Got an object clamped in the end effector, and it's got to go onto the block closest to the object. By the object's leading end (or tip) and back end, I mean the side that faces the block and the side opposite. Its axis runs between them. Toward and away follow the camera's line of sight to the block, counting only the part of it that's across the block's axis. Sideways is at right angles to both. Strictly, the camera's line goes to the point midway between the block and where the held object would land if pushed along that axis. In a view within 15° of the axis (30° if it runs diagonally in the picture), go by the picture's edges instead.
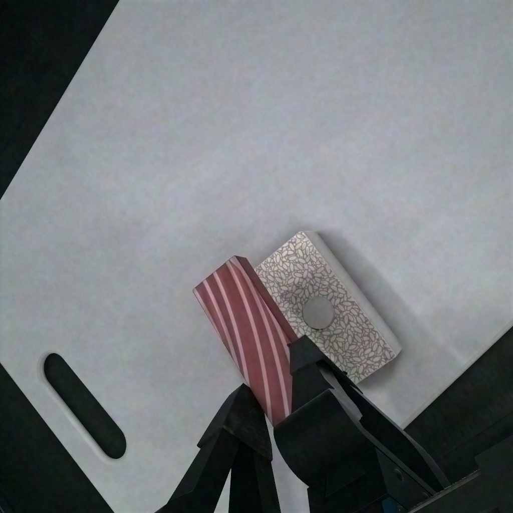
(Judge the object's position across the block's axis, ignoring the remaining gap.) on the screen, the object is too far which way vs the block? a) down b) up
a

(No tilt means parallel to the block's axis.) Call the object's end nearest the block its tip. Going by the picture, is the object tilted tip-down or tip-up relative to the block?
tip-down

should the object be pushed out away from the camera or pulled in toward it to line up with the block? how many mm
pulled in toward the camera, 10.5 mm

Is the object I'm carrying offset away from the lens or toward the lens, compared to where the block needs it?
It's offset away from the lens.
